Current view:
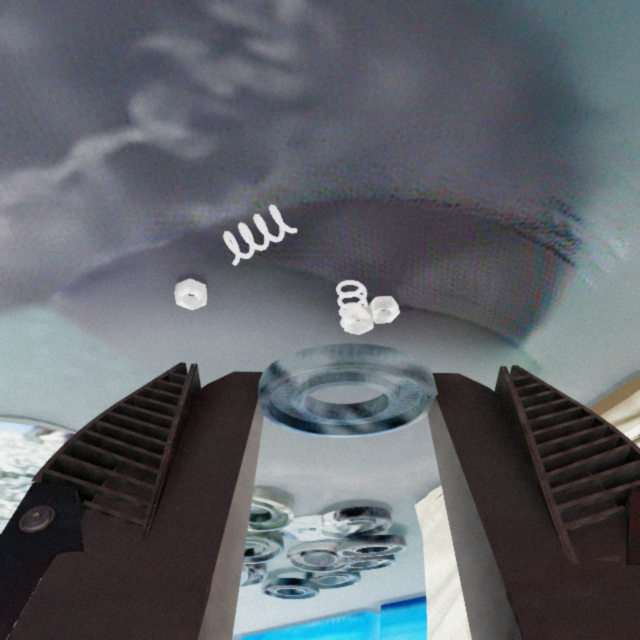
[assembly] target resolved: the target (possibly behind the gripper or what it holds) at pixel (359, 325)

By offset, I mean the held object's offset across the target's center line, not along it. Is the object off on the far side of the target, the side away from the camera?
No
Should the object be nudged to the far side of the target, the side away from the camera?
Yes
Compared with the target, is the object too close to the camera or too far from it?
Too close
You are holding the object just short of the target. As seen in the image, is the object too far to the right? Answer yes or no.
No
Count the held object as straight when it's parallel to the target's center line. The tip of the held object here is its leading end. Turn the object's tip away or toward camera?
away
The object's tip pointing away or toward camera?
toward
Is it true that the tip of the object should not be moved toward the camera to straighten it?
Yes
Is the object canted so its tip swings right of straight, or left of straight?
Right
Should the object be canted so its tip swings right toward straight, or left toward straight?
Left
